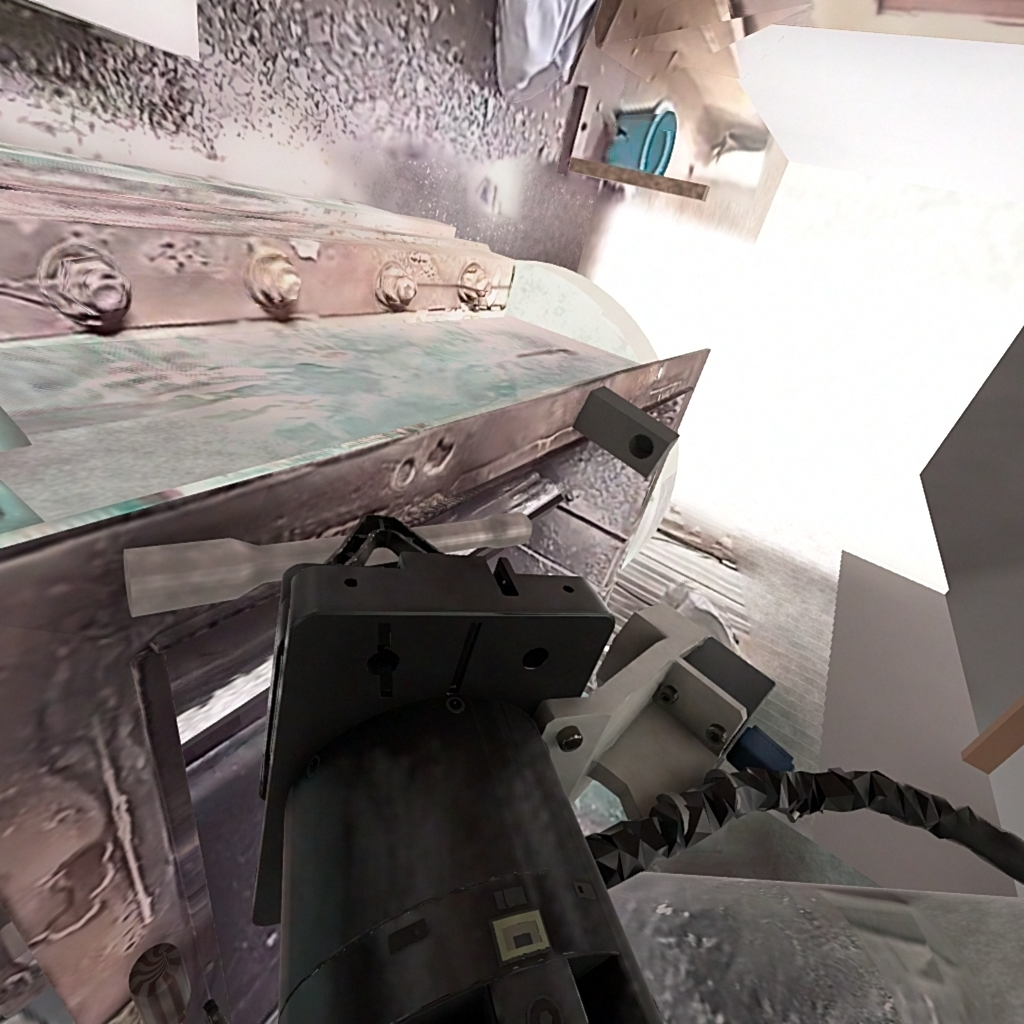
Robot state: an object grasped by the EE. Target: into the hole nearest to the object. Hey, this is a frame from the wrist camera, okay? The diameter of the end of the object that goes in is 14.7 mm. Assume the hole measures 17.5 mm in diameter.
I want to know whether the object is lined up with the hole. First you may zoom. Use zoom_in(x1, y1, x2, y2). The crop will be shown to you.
zoom_in(420, 330, 760, 670)
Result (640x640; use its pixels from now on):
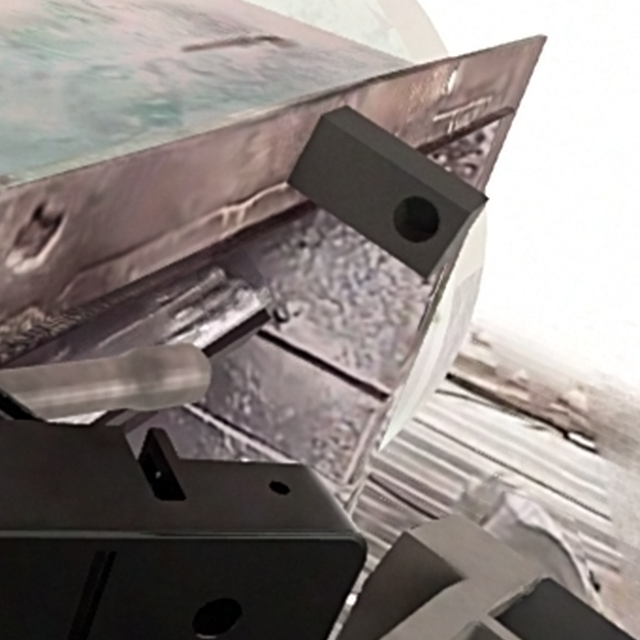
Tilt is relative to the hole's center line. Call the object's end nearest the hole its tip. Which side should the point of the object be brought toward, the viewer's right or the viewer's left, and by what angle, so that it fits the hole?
The viewer's left, 18°
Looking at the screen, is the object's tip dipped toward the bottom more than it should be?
Yes
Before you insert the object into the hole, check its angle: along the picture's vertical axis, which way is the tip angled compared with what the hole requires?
Down
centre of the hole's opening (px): (416, 219)
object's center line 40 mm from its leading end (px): (62, 390)
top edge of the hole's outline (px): (418, 196)
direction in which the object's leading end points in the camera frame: [0.76, -0.08, 0.65]
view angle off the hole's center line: 24°
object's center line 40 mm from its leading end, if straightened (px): (100, 438)
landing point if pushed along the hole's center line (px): (416, 218)
